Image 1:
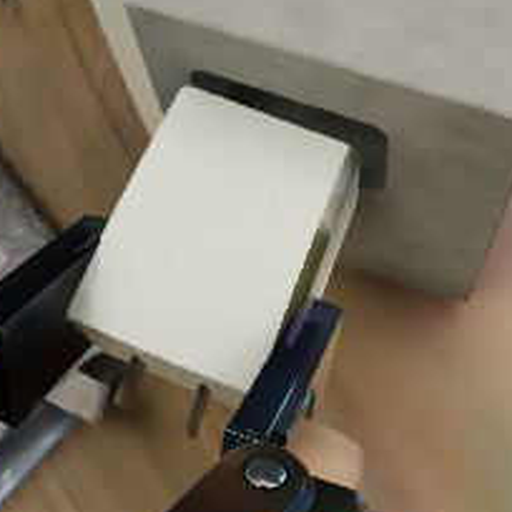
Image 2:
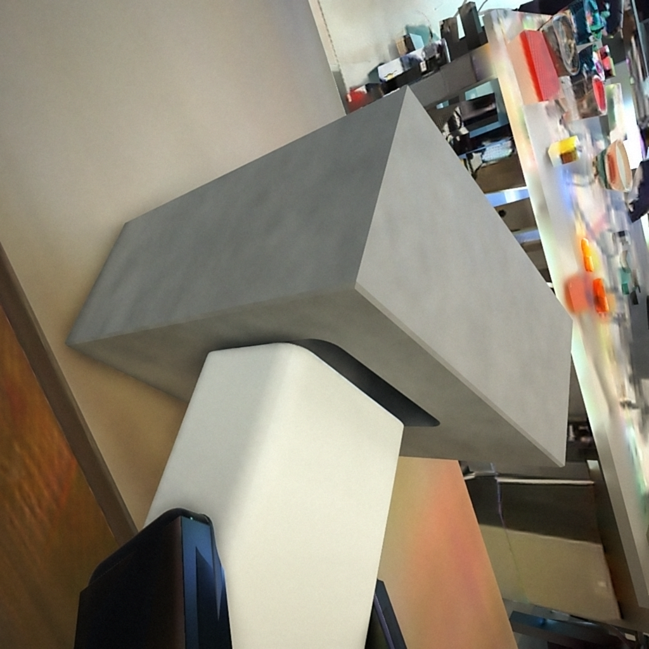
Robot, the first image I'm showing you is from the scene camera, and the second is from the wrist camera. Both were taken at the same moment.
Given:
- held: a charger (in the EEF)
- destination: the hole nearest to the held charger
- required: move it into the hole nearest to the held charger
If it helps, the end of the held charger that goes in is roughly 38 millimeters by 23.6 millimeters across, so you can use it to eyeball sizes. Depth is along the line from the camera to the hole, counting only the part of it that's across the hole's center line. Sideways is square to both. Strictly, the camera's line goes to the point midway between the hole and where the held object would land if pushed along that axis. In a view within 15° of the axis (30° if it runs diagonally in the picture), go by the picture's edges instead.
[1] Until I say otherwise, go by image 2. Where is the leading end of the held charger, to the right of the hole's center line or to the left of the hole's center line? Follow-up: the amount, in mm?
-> 5.3 mm left
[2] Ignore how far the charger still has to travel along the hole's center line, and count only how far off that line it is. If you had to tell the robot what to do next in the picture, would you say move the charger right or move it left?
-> I'd say move it right.
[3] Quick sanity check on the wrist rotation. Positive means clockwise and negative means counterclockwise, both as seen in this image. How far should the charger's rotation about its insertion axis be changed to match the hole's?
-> -2°
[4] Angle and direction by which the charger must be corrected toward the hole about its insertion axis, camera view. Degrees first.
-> 2° counterclockwise
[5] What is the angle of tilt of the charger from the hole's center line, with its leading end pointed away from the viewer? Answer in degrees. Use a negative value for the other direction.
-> 1
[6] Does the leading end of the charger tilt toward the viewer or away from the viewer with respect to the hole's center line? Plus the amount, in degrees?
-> 1° away
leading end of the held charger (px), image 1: [270, 144]
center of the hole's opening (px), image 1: [288, 133]
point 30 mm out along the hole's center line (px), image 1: [227, 274]
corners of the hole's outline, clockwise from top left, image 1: [185, 65], [389, 128], [384, 194], [207, 137]
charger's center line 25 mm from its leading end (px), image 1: [219, 256]
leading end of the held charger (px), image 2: [312, 389]
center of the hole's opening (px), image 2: [340, 389]
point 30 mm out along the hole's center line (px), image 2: [299, 554]
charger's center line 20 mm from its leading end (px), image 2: [283, 494]
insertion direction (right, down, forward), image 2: [0.25, -0.87, 0.42]
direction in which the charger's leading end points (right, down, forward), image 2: [0.24, -0.87, 0.43]
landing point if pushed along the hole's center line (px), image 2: [314, 382]
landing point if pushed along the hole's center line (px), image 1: [273, 138]
